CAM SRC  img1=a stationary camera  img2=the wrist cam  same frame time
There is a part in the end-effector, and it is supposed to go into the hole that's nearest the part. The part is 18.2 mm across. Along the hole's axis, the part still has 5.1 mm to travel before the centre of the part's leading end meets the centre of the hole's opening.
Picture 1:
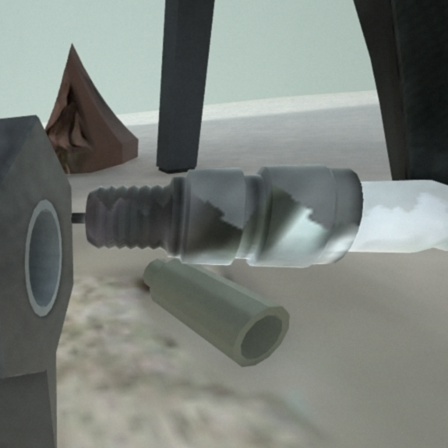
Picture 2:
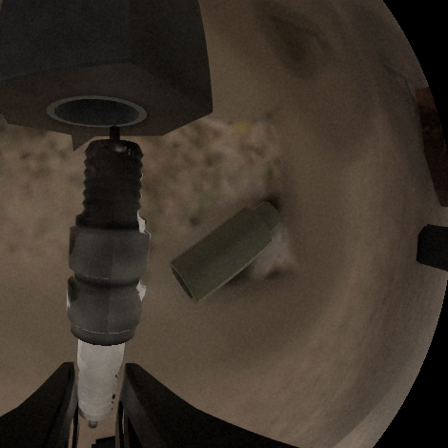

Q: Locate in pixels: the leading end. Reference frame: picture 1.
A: (70,218)
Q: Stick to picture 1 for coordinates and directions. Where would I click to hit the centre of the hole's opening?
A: (46,258)
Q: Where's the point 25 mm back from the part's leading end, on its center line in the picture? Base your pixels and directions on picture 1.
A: (191,217)
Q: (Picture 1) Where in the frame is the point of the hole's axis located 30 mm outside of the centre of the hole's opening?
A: (188,263)
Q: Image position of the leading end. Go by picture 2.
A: (114,125)
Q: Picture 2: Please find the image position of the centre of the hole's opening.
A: (96,114)
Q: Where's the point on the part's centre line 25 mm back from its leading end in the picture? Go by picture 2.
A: (109,235)
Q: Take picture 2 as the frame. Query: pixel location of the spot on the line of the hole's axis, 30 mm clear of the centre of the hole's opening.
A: (91,229)
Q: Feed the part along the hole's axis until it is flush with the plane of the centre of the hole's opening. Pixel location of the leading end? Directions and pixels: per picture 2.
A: (115,104)
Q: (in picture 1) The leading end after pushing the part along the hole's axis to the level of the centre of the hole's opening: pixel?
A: (48,218)
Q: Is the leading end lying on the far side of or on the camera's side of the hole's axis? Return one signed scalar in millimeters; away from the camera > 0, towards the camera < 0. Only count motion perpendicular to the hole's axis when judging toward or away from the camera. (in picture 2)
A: -8.0
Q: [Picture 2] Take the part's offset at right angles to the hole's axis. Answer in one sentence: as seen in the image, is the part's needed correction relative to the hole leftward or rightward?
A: Its needed correction is leftward.
